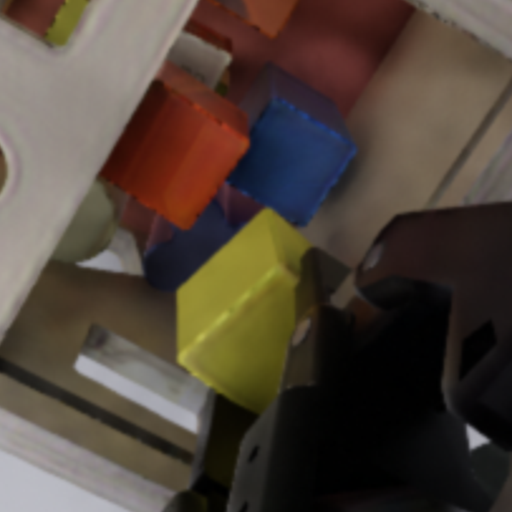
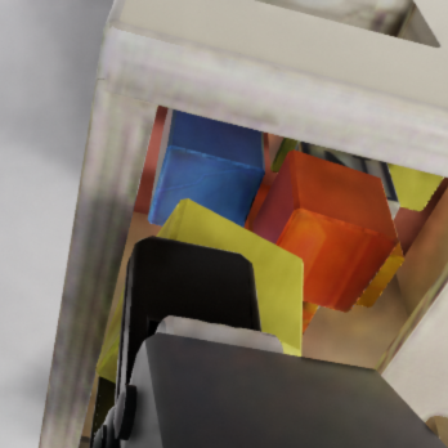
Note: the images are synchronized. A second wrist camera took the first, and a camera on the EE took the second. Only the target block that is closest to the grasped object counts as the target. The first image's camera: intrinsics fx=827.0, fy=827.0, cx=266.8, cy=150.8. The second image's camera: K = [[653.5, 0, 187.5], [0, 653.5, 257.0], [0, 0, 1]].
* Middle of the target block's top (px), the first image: [289, 164]
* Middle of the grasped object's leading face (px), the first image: [266, 287]
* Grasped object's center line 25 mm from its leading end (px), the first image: [279, 347]
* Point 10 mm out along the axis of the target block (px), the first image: [291, 175]
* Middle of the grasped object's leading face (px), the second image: [211, 272]
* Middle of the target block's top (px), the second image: [204, 198]
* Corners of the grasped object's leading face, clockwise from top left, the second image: [183, 193], [306, 259], [234, 338], [123, 284]
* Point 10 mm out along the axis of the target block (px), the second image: [202, 219]
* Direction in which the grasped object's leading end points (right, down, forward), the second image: [0.15, -0.62, 0.77]
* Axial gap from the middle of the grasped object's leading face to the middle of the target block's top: 50 mm
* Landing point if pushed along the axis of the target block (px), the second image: [216, 152]
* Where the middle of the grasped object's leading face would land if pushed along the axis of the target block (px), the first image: [261, 212]

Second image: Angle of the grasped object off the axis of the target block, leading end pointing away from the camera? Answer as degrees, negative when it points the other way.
2

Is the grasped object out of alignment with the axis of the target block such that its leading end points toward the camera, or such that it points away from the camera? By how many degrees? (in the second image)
Away, 2 degrees

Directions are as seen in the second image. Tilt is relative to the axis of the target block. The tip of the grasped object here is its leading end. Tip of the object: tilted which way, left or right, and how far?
5° to the right

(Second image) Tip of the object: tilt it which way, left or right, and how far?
5° to the left

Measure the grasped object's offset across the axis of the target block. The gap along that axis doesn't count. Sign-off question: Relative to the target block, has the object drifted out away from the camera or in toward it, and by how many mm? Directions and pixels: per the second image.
In toward the camera, 16 mm

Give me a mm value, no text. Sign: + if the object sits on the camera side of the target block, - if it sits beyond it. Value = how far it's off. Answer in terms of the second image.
16

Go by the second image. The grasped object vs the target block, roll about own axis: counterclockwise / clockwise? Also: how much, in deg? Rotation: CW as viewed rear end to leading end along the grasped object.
Clockwise, 13 degrees

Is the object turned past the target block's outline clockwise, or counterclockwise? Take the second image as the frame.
clockwise

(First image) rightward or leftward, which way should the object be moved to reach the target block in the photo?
rightward
